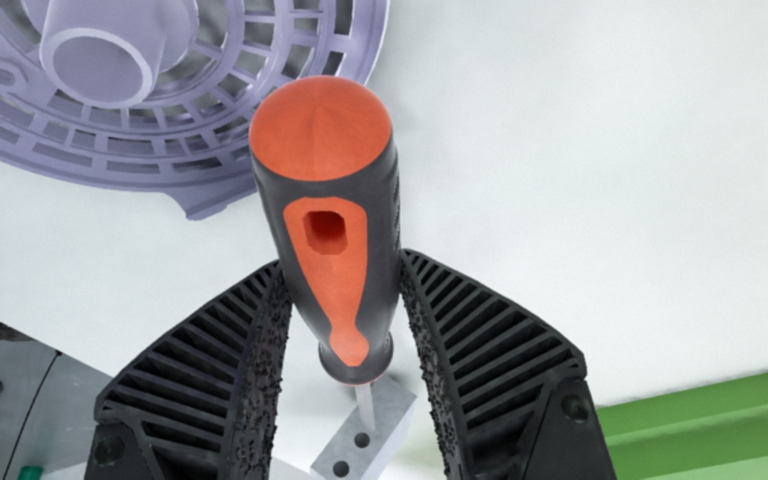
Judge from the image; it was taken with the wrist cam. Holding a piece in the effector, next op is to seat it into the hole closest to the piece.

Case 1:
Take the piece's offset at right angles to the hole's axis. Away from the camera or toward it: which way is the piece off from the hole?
away
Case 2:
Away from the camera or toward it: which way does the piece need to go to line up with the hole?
toward
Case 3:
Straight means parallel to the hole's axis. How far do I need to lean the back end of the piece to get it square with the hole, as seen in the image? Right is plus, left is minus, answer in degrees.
5°
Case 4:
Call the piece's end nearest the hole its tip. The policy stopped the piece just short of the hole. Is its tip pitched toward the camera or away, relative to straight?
Its tip is pitched away from the camera.
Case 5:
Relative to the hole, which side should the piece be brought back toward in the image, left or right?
Left
